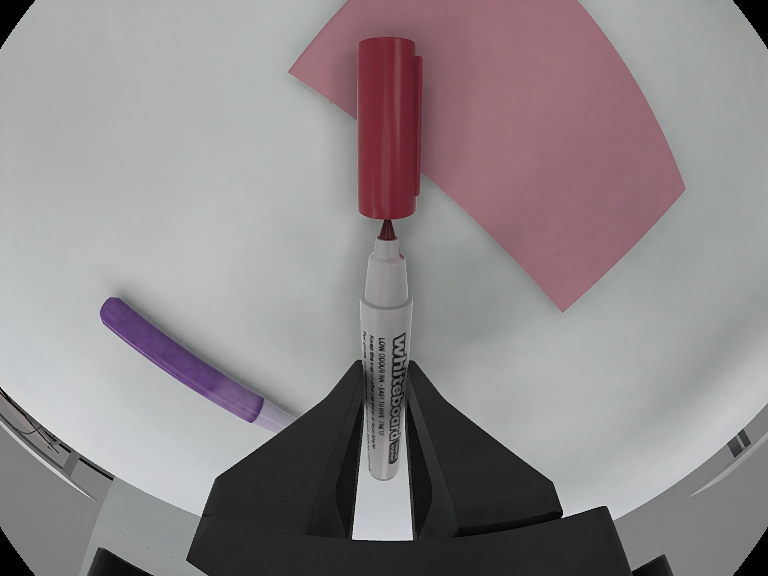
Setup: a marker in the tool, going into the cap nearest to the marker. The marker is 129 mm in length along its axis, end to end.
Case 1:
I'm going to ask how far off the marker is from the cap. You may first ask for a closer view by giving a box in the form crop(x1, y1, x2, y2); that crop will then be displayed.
crop(310, 170, 460, 320)
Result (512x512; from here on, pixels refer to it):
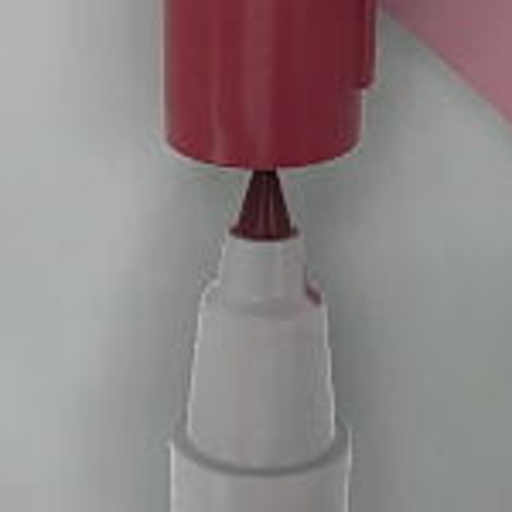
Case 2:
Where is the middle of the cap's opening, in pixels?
[263, 135]
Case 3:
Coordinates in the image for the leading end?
[265, 157]
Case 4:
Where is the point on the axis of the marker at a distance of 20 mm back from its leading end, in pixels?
[261, 380]
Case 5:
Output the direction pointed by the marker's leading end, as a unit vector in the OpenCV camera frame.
[0.01, -0.89, -0.46]
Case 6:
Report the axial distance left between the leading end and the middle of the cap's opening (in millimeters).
2
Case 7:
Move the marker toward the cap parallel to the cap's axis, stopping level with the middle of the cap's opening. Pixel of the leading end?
[265, 128]
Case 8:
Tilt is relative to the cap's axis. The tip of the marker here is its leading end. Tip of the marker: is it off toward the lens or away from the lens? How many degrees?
Away from the lens, 7°
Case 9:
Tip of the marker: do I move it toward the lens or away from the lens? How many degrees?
Toward the lens, 7°
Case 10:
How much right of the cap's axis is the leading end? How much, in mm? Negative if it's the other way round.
0
